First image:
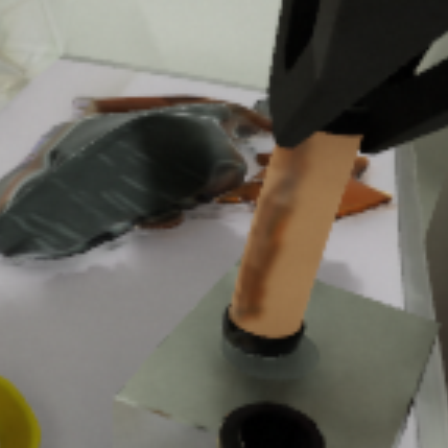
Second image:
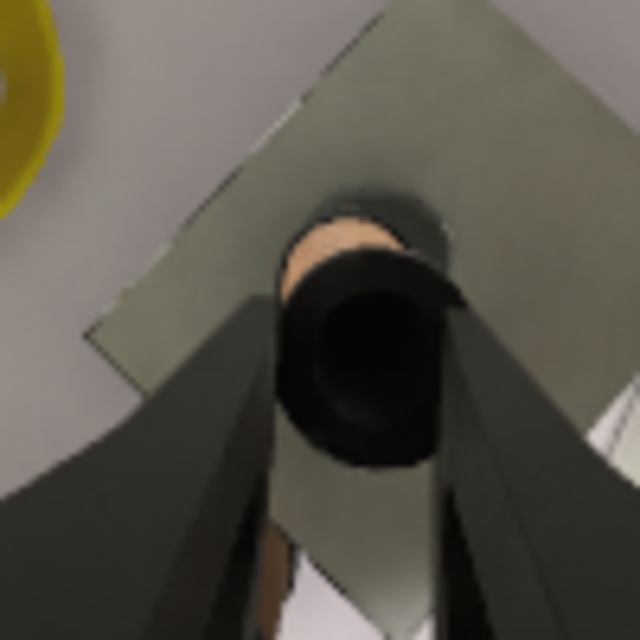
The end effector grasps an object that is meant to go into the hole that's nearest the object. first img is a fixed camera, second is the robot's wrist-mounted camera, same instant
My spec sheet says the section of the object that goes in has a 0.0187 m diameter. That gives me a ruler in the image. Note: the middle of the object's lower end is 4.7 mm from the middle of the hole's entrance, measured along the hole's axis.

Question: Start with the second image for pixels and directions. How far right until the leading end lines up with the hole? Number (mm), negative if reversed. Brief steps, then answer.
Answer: Leading end at [347, 282], hole at [374, 272]
Gap along the axis ≈ 4.7 mm
Pushed straight in, it lands at [347, 278]
Its miss has a component of 26.4 px left
Scale that way ≈ 7.47 px/mm
Offset = 26.4 / 7.47 = 3.5 mm
So: +3.5
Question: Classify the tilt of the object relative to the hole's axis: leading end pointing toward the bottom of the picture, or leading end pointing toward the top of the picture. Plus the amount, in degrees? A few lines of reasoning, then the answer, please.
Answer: Leading end at [347, 282]
50 mm back along its center line: [358, 333]
If it were straight, that would be at [341, 346]
The difference has a component of 12.4 px toward the top of the picture
At about 11.41 px/mm, that's 12.4 / 11.41 = 1.1 mm
Its back end leans asin(1.1 / 50) = 1° that way, so its leading end points toward the bottom of the picture
So: 1 degree down
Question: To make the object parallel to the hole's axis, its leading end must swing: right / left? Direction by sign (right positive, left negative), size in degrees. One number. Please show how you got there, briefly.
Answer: Leading end at [347, 282]
50 mm back along its center line: [358, 333]
If it were straight, that would be at [341, 346]
The difference has a component of 16.9 px right
At about 11.0 px/mm, that's 16.9 / 11.0 = 1.5 mm
Its back end leans asin(1.5 / 50) = 2° that way, so its leading end points left
So: +2
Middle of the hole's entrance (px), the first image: [270, 349]
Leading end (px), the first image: [260, 335]
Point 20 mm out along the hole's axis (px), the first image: [286, 273]
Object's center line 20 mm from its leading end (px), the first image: [279, 255]
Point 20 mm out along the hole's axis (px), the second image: [375, 290]
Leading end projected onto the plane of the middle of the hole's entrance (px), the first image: [257, 353]
